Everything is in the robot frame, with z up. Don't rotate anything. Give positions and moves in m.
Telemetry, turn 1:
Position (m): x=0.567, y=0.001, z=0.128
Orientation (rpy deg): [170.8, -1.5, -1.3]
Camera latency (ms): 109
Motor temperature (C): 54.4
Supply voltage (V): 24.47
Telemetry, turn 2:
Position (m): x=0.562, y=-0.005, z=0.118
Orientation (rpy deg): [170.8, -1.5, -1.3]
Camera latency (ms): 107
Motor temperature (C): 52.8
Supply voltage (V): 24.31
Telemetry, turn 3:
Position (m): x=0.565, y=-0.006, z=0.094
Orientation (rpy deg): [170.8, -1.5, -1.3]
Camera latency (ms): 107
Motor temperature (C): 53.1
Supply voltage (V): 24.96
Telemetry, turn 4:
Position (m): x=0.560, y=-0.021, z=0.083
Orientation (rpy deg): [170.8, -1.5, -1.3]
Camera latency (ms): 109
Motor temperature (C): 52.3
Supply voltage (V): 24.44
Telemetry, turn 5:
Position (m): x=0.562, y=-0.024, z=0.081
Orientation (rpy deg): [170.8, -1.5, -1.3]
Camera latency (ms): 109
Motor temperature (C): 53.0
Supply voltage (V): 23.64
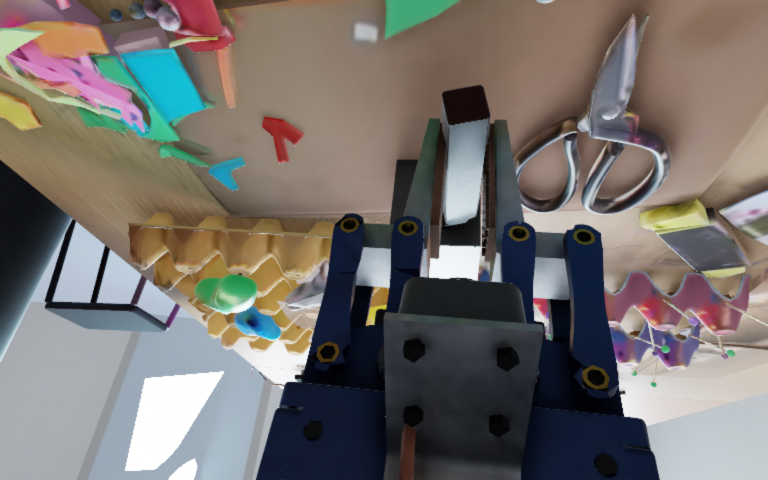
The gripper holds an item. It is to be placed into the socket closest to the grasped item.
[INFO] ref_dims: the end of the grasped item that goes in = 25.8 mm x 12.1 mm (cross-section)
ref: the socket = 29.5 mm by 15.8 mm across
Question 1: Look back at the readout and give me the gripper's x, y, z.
x=0.562, y=-0.024, z=0.081
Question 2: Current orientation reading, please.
[170.8, -1.5, -1.3]
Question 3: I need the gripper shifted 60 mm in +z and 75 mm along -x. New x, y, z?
x=0.487, y=-0.024, z=0.141
